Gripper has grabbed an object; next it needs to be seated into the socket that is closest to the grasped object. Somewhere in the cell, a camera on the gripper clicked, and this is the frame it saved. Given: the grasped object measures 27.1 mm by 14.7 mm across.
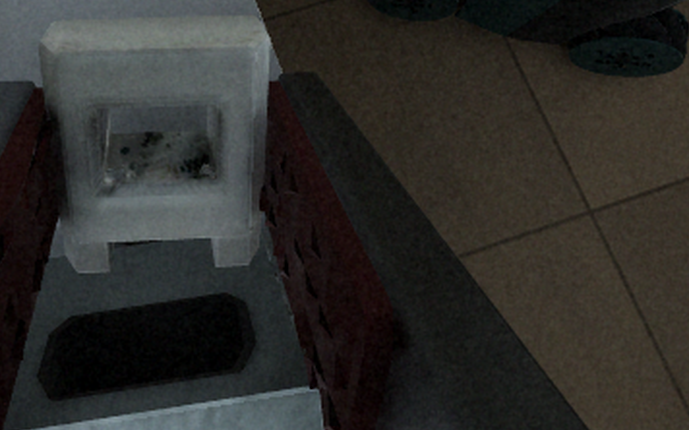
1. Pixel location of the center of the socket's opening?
(147,341)

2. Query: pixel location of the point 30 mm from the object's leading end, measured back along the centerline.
(154,53)

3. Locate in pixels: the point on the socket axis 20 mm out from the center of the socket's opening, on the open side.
(124,219)

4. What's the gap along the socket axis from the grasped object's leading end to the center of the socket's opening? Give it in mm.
13.4 mm

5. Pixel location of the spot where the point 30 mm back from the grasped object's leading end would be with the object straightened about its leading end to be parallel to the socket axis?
(128,47)

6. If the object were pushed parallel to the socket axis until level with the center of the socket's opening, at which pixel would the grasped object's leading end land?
(176,329)

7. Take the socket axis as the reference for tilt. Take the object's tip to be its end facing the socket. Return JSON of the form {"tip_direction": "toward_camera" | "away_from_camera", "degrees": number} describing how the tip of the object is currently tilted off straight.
{"tip_direction": "away_from_camera", "degrees": 9}

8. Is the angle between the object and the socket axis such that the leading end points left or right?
left

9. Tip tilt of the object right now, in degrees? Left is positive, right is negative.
+6°

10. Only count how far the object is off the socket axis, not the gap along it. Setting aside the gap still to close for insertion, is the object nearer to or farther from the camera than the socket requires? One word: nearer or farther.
farther

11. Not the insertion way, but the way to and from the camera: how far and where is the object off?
1.2 mm too far from the camera

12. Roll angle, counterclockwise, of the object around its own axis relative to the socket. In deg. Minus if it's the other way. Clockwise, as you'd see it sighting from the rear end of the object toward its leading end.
-1
